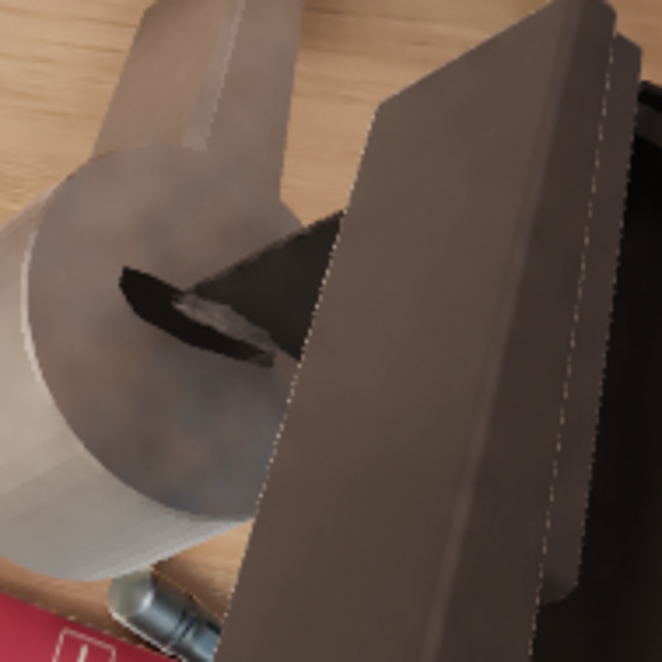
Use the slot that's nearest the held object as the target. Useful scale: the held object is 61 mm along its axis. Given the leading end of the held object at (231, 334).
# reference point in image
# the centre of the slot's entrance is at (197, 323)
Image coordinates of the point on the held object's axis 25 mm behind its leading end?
(390, 260)
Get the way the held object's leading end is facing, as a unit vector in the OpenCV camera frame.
[-0.56, 0.38, 0.74]
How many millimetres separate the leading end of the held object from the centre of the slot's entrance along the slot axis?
3.5 mm
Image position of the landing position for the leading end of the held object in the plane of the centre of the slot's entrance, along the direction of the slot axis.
(211, 345)
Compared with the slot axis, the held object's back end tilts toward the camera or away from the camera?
toward
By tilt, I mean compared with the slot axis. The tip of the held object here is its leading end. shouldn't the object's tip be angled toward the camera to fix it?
yes
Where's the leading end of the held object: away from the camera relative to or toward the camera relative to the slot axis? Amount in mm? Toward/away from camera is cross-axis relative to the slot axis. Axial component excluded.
0.1 mm away
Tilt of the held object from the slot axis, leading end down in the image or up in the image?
up
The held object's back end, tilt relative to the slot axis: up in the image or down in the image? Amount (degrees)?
2 degrees down
